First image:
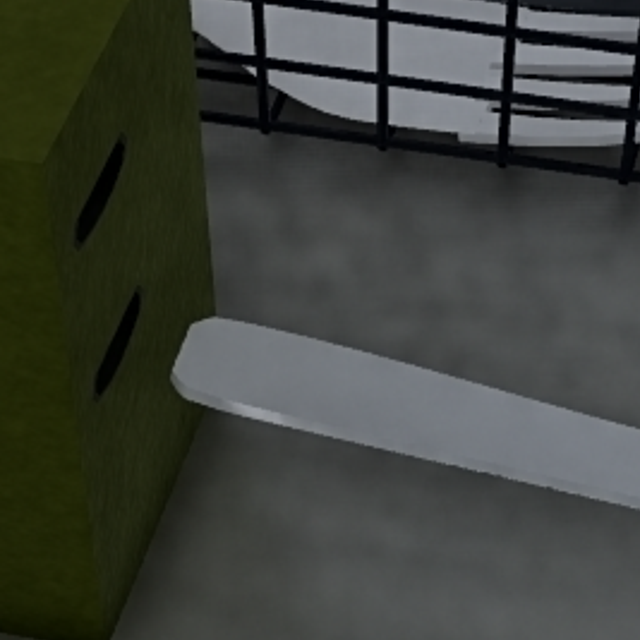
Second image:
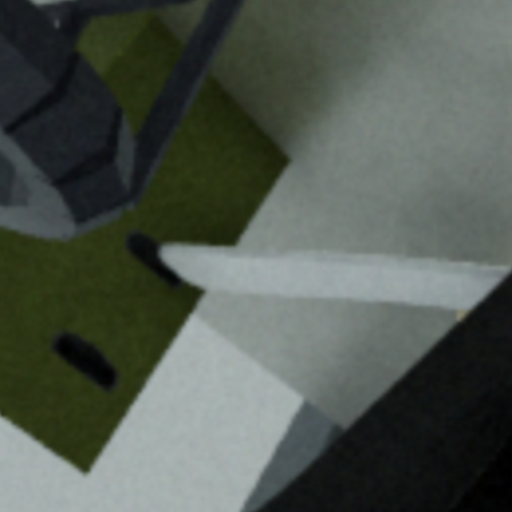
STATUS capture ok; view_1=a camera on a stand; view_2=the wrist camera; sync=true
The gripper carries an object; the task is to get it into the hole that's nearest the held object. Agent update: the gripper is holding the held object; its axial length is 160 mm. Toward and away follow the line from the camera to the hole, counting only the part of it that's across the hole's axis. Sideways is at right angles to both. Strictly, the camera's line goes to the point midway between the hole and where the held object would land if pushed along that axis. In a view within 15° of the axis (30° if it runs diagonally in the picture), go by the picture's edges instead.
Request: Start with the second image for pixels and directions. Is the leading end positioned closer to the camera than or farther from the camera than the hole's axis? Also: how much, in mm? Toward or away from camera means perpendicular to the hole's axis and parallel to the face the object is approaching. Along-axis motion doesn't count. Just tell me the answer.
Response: closer, 0.4 mm
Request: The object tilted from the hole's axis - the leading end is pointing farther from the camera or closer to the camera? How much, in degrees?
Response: closer, 2.7°
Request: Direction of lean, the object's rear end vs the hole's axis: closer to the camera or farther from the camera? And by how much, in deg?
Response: farther, 2.7°
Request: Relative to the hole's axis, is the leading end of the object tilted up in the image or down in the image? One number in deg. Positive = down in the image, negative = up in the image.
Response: 5.7
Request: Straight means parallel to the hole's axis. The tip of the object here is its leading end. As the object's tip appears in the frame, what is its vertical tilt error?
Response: Tip tilted down
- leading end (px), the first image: (181, 351)
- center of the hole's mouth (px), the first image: (118, 345)
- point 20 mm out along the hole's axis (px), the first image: (325, 379)
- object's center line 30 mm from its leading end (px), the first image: (494, 429)
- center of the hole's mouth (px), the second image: (157, 258)
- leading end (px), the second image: (174, 264)
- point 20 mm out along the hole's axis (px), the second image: (225, 279)
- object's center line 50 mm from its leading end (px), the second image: (417, 295)
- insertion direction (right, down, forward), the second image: [-0.62, 0.05, 0.78]
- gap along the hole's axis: 6.0 mm
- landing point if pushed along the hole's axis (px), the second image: (155, 259)
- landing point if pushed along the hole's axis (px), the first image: (119, 341)
